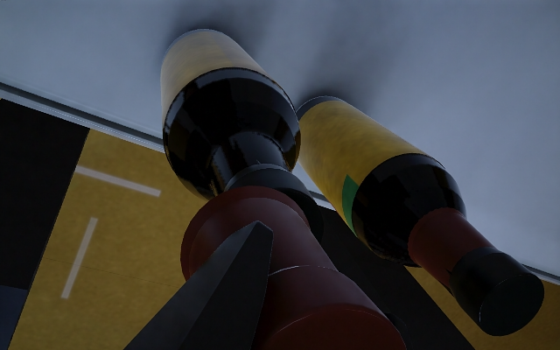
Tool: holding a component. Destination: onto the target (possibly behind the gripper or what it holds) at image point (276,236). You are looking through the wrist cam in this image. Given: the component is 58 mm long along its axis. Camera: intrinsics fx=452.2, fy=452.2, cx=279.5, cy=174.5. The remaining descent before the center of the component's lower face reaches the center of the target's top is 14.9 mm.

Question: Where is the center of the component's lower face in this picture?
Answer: (249, 251)
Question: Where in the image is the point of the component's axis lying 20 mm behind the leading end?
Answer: (268, 285)
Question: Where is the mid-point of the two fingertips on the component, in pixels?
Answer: (310, 274)
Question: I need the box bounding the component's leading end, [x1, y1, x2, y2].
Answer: [180, 185, 311, 313]
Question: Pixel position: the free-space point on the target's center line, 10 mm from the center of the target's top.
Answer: (284, 253)
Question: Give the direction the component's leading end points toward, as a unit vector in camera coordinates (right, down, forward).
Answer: [-0.30, -0.25, 0.92]
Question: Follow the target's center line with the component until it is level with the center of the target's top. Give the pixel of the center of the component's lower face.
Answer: (239, 225)
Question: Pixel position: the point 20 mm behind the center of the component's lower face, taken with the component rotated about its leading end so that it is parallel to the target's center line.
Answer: (264, 297)
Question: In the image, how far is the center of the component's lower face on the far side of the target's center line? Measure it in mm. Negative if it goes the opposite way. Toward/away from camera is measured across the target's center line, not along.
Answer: -9.1
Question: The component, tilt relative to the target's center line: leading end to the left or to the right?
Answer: Left
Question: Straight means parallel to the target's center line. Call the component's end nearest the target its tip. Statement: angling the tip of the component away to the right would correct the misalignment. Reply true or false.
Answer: true
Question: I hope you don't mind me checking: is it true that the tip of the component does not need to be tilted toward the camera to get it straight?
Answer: No
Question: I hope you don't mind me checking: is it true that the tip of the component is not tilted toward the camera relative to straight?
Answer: Yes
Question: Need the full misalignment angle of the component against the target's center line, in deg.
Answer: 10
